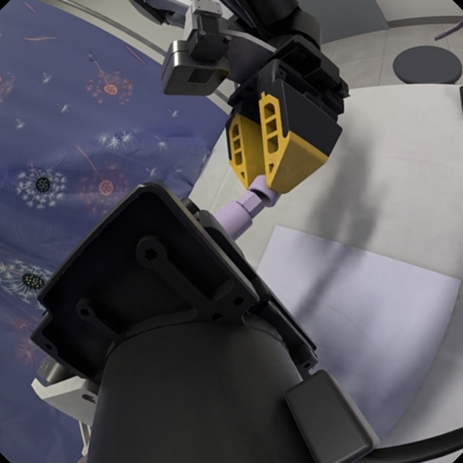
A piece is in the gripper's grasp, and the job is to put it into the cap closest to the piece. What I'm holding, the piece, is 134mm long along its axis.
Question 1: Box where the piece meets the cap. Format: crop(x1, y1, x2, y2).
crop(200, 160, 300, 260)
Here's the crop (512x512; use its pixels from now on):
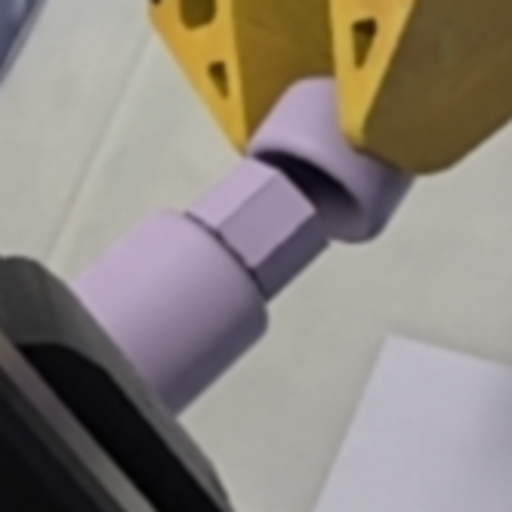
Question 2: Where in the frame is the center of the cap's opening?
(309, 196)
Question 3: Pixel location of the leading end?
(283, 206)
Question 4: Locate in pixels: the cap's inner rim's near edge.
(327, 171)
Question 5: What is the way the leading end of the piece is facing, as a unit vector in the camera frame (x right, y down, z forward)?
[0.72, -0.67, 0.18]
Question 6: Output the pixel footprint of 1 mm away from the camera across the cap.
3.2
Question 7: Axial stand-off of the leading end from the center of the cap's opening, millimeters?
3.7 mm
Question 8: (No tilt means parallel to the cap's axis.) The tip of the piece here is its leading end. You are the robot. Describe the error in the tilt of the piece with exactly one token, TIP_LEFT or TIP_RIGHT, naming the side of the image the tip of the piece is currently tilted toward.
TIP_RIGHT
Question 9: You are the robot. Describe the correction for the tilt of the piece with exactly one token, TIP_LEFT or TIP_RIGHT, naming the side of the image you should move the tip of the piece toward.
TIP_LEFT
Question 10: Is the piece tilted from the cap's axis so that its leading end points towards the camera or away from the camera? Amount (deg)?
3° towards
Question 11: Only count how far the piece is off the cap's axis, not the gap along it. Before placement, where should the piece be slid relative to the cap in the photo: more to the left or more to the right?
It should be slid more to the right.
